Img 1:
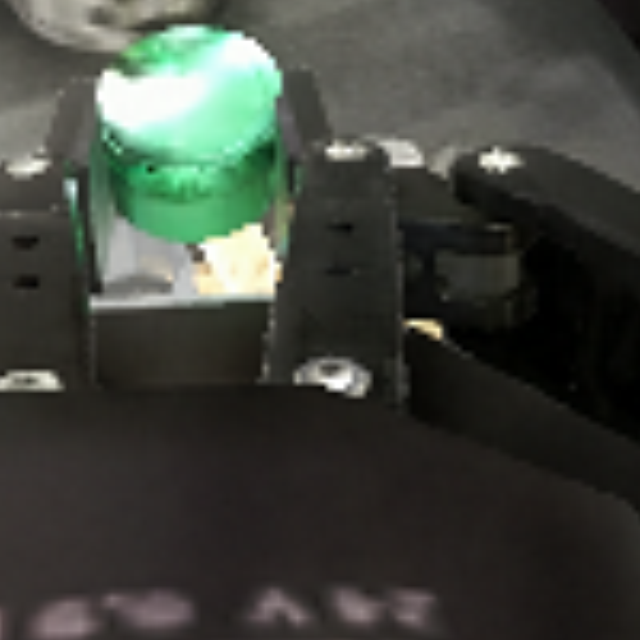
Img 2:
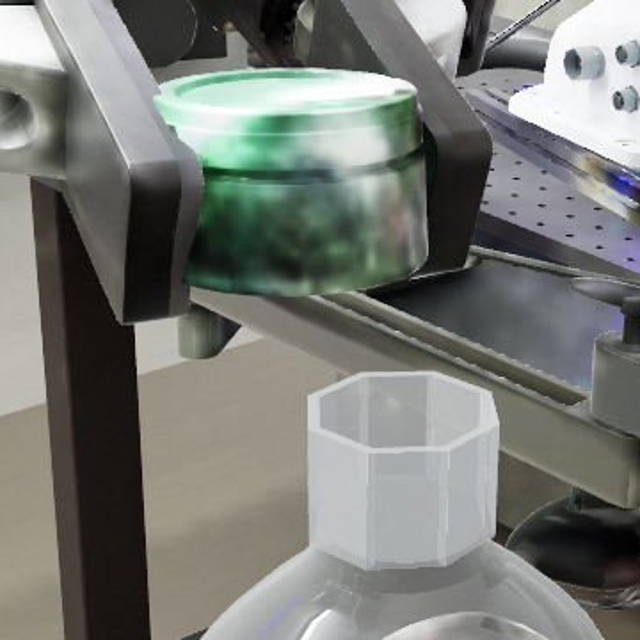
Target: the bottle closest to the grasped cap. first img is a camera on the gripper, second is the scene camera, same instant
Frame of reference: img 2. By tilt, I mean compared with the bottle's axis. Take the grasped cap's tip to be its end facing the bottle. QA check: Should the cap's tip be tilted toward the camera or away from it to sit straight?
The tip should be tilted 3.9° away from the camera.

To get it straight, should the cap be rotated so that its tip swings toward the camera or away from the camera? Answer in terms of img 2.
Away from the camera

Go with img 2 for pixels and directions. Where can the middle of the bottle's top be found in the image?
[402, 409]

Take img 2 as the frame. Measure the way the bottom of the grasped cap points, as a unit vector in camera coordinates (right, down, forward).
[-0.03, 0.96, 0.29]

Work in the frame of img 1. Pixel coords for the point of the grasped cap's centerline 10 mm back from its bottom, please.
[190, 133]

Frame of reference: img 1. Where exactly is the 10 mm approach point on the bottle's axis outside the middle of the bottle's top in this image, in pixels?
[120, 230]

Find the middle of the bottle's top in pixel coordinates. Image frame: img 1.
[126, 266]

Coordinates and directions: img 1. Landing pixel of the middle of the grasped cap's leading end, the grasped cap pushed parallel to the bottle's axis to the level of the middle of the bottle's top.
[202, 258]

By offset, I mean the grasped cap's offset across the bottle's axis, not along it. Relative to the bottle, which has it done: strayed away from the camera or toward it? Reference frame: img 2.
toward

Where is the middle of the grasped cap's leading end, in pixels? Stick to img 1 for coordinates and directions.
[194, 173]

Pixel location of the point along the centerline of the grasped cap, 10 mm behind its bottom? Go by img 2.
[291, 174]

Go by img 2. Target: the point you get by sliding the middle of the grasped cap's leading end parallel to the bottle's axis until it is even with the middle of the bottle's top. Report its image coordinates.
[298, 433]

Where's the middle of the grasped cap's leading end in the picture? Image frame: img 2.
[295, 258]

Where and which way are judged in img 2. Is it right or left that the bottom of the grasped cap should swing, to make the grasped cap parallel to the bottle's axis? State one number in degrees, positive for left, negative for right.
+1.7
